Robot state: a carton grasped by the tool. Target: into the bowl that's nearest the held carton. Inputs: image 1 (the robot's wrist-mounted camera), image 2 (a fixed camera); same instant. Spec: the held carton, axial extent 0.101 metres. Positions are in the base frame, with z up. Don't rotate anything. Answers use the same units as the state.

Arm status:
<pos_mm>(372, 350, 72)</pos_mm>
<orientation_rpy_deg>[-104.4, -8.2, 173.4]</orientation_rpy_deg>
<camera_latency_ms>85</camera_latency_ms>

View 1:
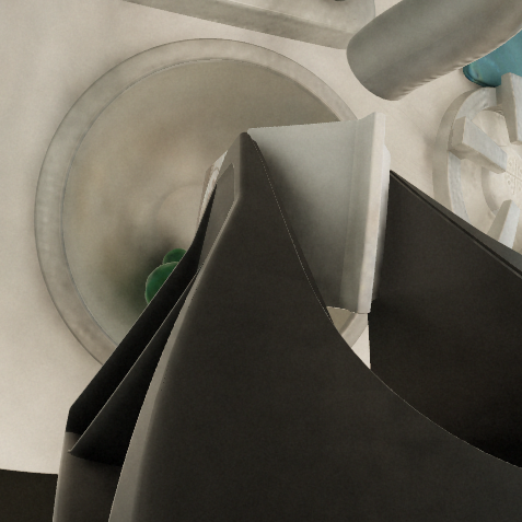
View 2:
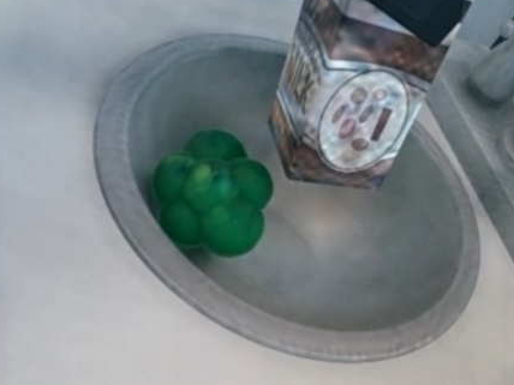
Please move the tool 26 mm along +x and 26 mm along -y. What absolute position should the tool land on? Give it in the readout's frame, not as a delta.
(398, 324, 72)
